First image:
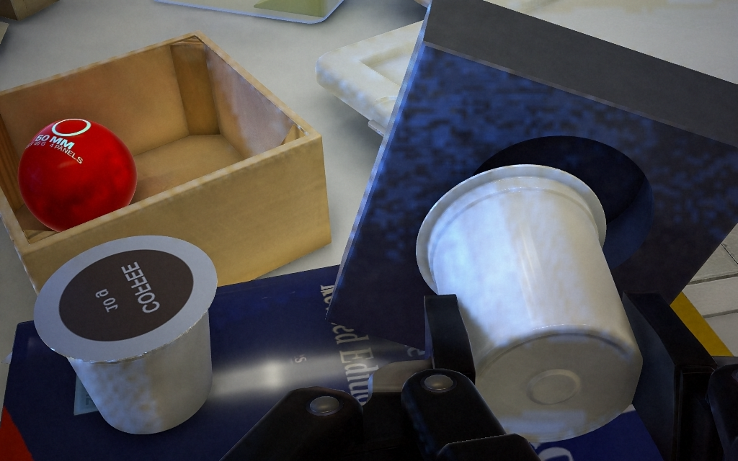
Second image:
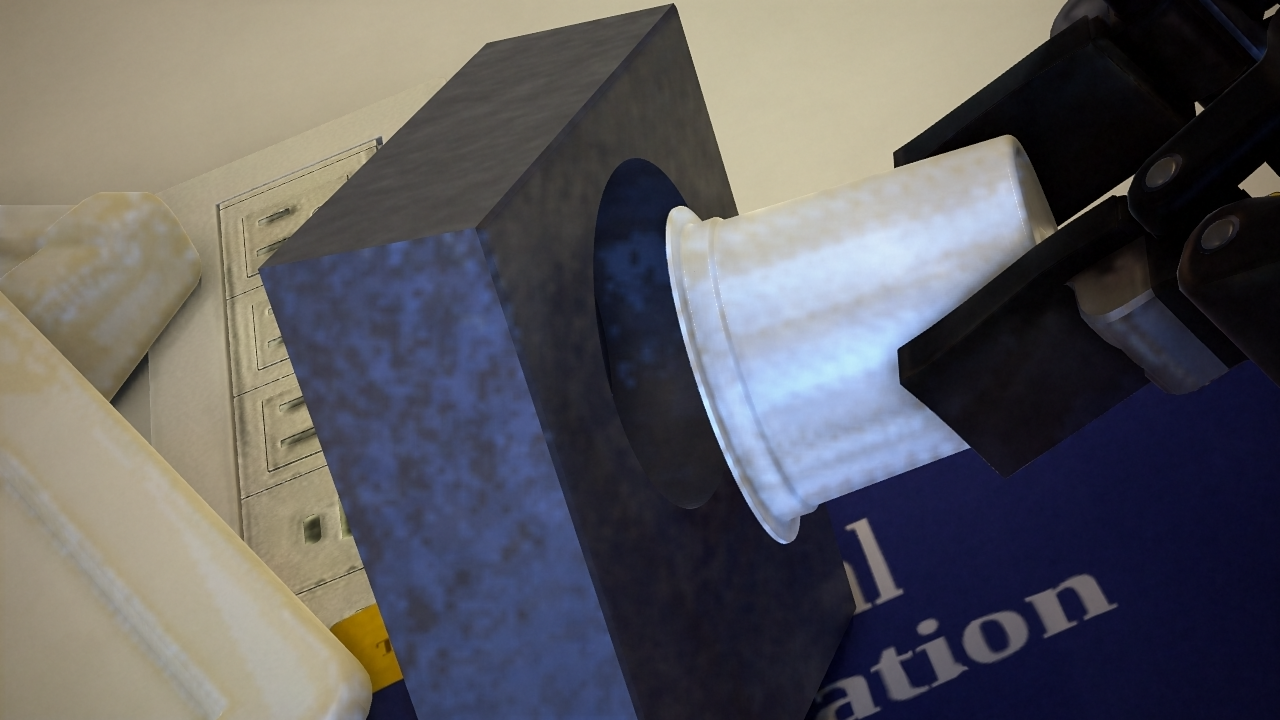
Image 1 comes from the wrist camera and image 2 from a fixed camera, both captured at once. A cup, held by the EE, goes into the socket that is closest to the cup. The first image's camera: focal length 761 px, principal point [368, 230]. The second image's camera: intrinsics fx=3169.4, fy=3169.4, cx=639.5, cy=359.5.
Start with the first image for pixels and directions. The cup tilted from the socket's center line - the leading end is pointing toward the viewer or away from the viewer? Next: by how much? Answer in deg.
0°

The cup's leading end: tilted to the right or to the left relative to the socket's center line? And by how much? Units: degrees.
left, 12°

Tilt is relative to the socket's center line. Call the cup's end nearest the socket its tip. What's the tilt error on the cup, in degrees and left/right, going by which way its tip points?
12° left

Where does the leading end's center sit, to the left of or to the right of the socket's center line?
left
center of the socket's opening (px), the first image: [554, 215]
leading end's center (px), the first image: [510, 243]
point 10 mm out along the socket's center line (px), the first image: [555, 240]
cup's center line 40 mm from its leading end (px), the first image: [545, 365]
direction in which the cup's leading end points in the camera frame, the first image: [-0.04, -0.63, 0.77]
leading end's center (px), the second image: [731, 375]
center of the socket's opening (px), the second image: [666, 332]
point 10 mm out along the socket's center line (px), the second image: [732, 321]
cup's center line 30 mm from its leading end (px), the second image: [939, 307]
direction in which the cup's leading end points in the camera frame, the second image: [-0.92, 0.31, 0.23]
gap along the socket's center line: 11.6 mm
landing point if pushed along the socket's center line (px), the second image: [653, 388]
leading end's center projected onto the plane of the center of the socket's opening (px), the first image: [511, 214]

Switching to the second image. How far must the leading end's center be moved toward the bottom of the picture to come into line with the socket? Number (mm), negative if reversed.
-7.3

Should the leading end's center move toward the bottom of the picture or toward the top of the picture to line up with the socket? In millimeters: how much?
up, 7.3 mm
